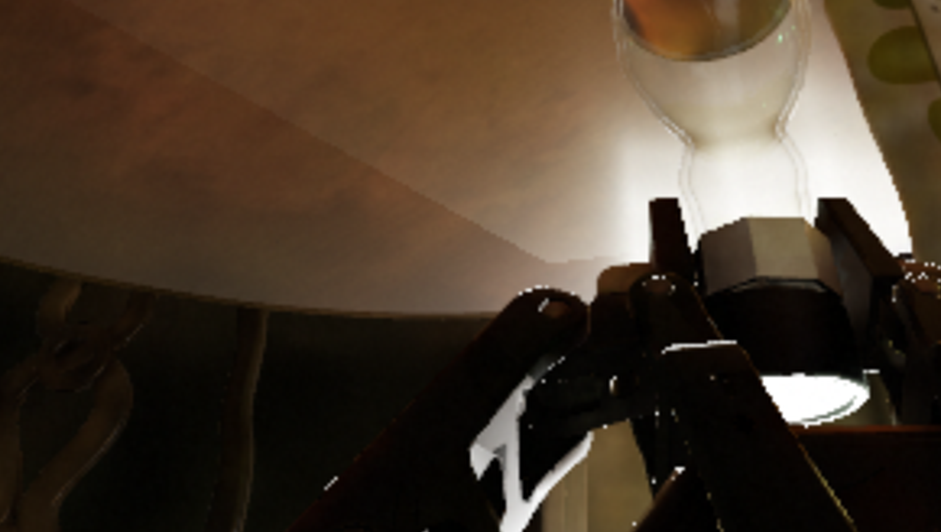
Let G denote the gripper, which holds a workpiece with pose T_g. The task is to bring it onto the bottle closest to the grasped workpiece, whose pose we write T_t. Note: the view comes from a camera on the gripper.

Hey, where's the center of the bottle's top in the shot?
(769, 309)

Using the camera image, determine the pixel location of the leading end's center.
(761, 320)

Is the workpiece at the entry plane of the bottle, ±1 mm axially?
Yes

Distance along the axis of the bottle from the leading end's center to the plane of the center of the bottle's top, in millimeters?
0.6 mm

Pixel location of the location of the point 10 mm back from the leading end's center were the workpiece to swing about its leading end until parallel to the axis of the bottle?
(769, 368)

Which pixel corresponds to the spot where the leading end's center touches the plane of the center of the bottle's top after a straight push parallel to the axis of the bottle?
(761, 318)

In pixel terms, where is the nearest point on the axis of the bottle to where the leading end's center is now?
(769, 312)

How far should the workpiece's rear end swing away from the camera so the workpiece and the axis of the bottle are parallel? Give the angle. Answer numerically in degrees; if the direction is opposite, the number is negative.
-1.0

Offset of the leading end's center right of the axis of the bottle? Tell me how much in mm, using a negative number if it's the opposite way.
-1.9

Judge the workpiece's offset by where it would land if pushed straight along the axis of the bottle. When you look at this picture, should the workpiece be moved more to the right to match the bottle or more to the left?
right
